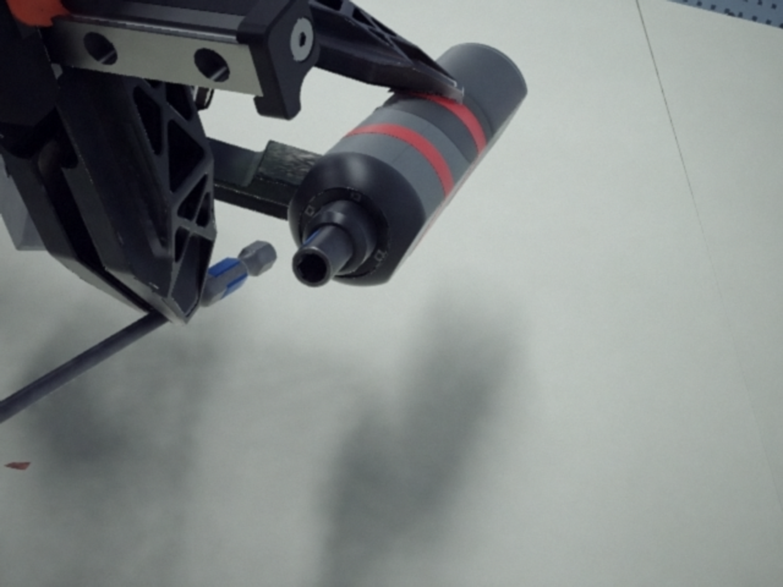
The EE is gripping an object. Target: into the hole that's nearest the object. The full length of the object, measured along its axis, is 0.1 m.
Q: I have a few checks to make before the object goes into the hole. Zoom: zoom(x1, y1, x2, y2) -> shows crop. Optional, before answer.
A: zoom(170, 120, 350, 300)
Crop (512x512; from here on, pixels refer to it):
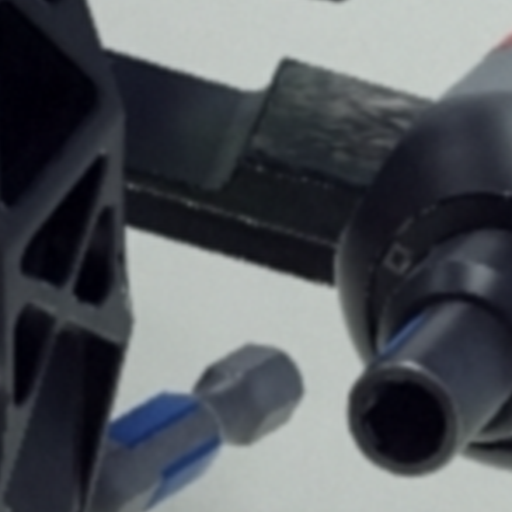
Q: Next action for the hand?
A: Tilt the object's tail end 13° right, pivoting on its leading end. Shift the object 8.1 mm right and 5.7 mm down in the image. Then slide it straight in.
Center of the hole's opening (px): (403, 421)
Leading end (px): (275, 378)
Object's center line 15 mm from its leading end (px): (166, 443)
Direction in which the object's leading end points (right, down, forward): [0.48, -0.36, 0.80]
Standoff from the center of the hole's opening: 7.5 mm
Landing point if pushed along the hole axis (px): (308, 346)
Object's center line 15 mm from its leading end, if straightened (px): (205, 444)
